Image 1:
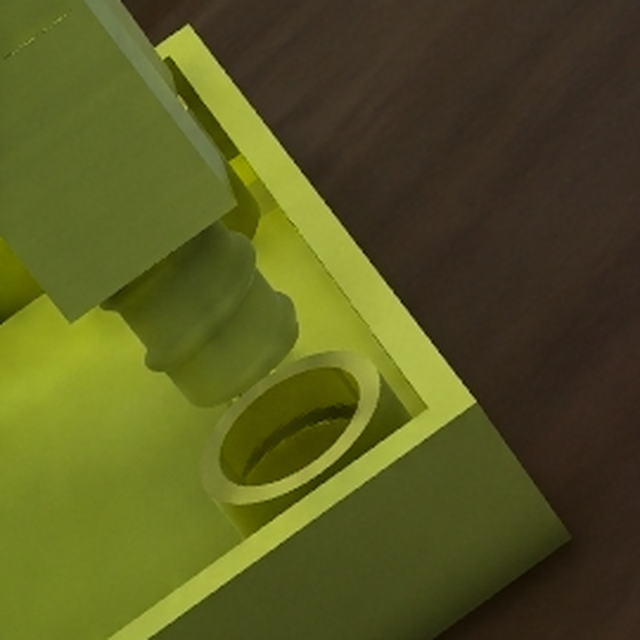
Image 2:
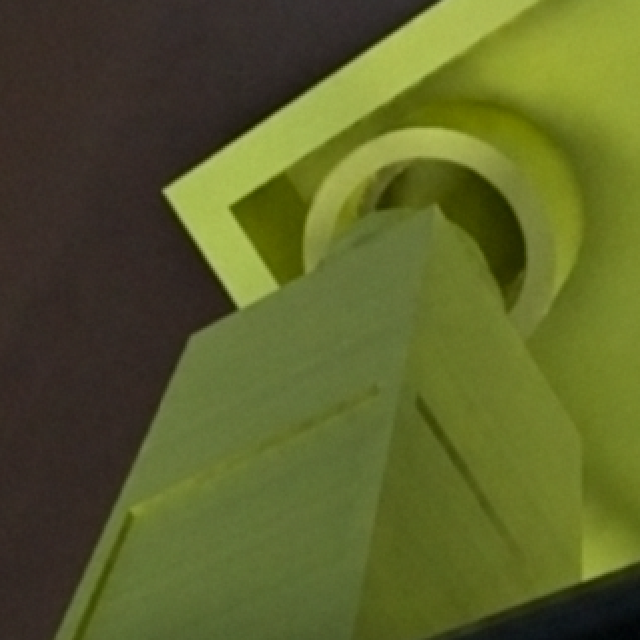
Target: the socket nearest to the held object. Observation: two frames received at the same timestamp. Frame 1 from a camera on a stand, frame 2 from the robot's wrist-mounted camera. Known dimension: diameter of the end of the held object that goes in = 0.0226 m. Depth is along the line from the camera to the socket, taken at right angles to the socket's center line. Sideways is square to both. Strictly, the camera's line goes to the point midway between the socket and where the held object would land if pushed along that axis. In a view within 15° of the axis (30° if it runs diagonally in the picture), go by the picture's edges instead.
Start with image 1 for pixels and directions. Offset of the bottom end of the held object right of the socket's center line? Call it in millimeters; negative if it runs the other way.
0
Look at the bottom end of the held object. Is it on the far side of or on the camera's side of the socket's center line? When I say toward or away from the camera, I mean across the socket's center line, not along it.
far side
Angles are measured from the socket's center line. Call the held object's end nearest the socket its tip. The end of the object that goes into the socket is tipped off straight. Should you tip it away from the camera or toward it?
away
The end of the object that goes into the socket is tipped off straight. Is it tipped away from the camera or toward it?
toward
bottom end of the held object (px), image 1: (247, 366)
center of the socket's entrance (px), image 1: (289, 426)
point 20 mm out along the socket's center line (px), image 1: (220, 334)
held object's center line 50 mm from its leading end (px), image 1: (47, 106)
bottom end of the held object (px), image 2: (404, 287)
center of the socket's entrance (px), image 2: (427, 257)
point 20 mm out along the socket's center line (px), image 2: (389, 296)
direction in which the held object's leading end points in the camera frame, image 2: [0.15, -0.47, 0.87]
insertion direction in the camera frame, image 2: [0.29, -0.30, 0.91]
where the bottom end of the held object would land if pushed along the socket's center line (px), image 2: (427, 263)
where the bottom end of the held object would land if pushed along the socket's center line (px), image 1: (289, 422)
